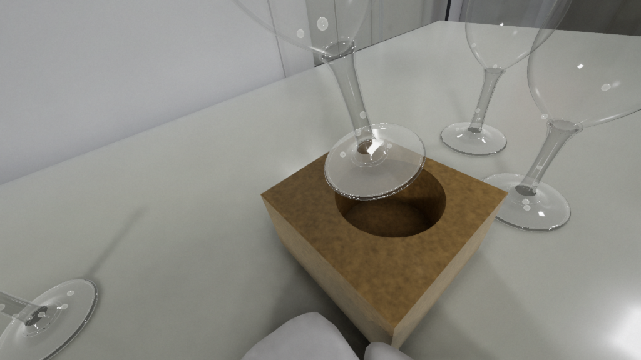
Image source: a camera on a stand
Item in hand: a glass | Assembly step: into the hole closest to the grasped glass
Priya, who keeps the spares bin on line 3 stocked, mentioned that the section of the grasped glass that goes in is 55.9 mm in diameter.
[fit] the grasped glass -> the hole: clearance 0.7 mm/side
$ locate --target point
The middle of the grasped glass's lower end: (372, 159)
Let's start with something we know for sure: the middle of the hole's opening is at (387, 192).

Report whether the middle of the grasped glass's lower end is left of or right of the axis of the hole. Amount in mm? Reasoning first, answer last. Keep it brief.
Lower end at (372, 159), hole at (387, 192)
Gap along the axis ≈ 10.7 mm
Pushed straight in, it lands at (372, 174)
Its miss has a component of 16.2 px left
Scale that way ≈ 1.82 px/mm
Offset = 16.2 / 1.82 = 8.9 mm
Final answer: 8.9 mm left
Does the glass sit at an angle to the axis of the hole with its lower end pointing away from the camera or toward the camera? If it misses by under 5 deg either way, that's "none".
Away
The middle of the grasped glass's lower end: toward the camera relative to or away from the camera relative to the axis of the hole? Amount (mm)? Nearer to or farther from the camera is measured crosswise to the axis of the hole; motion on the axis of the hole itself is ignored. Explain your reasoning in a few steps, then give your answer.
Lower end at (372, 159), hole at (387, 192)
Gap along the axis ≈ 10.7 mm
Pushed straight in, it lands at (372, 174)
Its miss has a component of 17.9 px away from the camera
Scale that way ≈ 1.23 px/mm
Offset = 17.9 / 1.23 = 14.6 mm
Final answer: 14.6 mm away
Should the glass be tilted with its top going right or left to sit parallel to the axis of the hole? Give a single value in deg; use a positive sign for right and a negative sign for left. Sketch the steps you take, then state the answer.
Lower end at (372, 159)
50 mm back along its center line: (346, 80)
If it were straight, that would be at (372, 68)
The difference has a component of 24.2 px left
At about 2.4 px/mm, that's 24.2 / 2.4 = 10.1 mm
Its top leans asin(10.1 / 50) = 12° that way, so its lower end points right
Final answer: +12
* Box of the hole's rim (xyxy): [335, 159, 446, 237]
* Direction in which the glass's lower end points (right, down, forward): [0.36, 0.60, 0.71]
